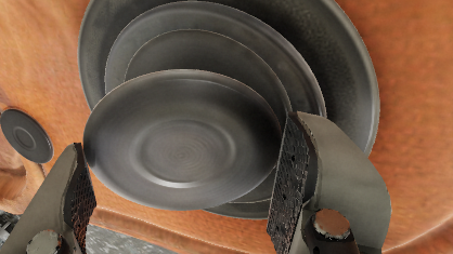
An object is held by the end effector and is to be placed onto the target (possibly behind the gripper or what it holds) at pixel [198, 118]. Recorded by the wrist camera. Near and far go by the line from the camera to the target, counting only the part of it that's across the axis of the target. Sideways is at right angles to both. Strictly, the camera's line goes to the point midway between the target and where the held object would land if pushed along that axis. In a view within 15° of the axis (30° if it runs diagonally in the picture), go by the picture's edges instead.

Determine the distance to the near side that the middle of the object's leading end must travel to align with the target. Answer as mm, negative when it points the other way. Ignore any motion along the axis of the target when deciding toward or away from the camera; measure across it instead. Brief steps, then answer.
Leading end at [182, 149], target at [198, 118]
Gap along the axis ≈ 16.4 mm
Pushed straight on, it lands at [198, 126]
Its miss has a component of 6.8 px to the far side
Scale that way ≈ 1.77 px/mm
Offset = 6.8 / 1.77 = 3.8 mm
Answer: +3.8

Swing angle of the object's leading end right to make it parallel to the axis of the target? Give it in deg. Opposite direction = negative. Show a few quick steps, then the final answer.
Leading end at [182, 149]
10 mm back along its center line: [182, 169]
If it were straight, that would be at [170, 166]
The difference has a component of 11.6 px right
At about 2.74 px/mm, that's 11.6 / 2.74 = 4.2 mm
Its tail end leans asin(4.2 / 10) = 25° that way, so its leading end points left
Answer: +25

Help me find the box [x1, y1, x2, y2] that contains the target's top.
[122, 33, 289, 186]

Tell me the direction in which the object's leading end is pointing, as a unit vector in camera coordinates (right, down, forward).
[0.00, -0.63, 0.78]
